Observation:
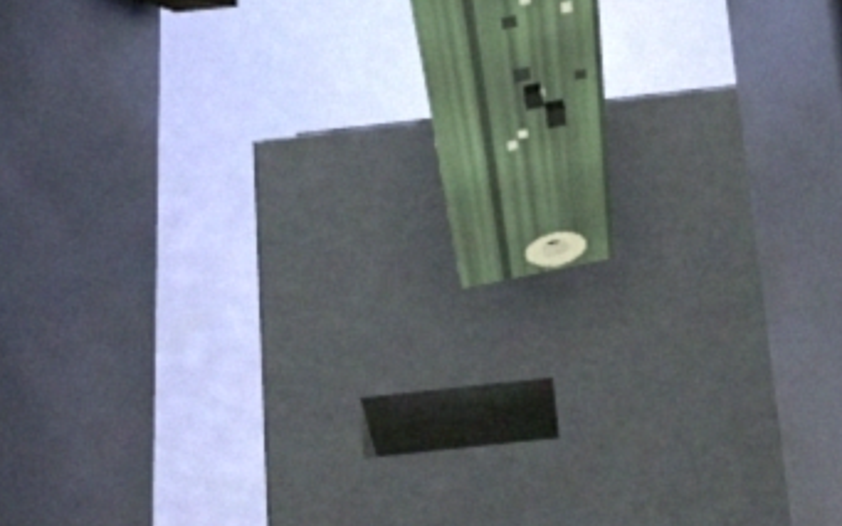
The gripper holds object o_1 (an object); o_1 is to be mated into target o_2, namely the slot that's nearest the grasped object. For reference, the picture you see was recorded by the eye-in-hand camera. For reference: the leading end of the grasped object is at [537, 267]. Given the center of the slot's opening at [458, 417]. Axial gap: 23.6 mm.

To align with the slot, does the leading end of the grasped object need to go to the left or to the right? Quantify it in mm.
8.4 mm left
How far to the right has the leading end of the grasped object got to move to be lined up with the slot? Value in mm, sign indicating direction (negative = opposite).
-8.4
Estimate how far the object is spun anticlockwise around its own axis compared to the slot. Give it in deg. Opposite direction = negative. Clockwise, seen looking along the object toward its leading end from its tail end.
6.0
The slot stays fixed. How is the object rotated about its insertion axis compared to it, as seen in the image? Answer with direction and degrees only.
counterclockwise 6.0 degrees
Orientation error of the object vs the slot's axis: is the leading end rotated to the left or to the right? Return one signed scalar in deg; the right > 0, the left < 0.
-0.2
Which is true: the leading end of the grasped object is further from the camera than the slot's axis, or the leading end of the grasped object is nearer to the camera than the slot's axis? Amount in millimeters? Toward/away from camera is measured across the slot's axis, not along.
0.3 mm further
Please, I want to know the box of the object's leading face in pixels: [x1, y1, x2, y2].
[459, 246, 614, 288]
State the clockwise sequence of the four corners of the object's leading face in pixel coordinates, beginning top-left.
[459, 277], [612, 246], [614, 258], [462, 288]
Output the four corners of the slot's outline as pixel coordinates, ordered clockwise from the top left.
[359, 397], [553, 377], [559, 438], [363, 458]
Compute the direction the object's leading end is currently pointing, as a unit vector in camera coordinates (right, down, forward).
[0.11, 0.49, 0.86]
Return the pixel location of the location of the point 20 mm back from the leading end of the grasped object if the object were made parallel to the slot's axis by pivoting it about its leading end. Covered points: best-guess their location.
[519, 133]
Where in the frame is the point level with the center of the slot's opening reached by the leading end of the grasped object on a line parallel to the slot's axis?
[554, 398]
